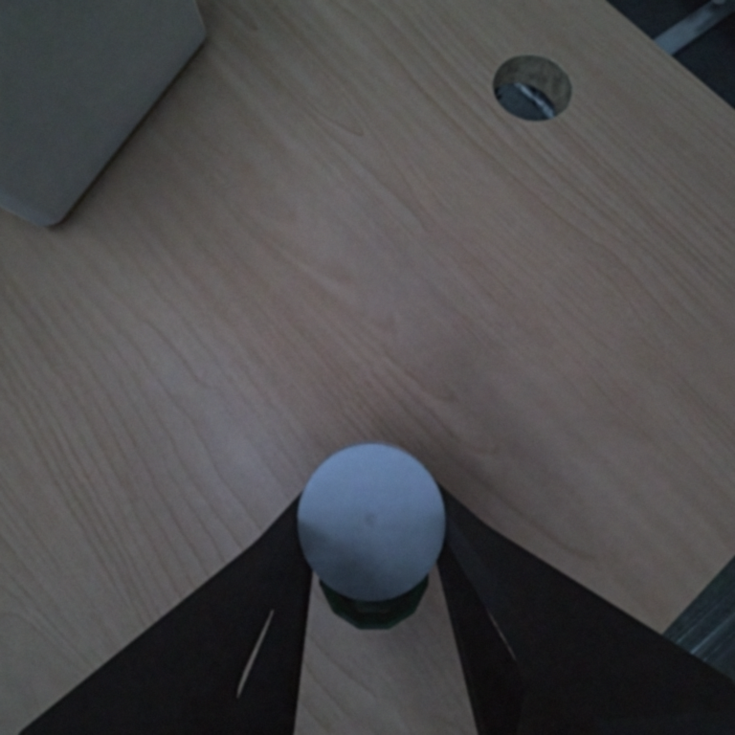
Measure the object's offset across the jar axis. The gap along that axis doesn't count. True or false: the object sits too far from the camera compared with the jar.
False

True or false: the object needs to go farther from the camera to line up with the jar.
True
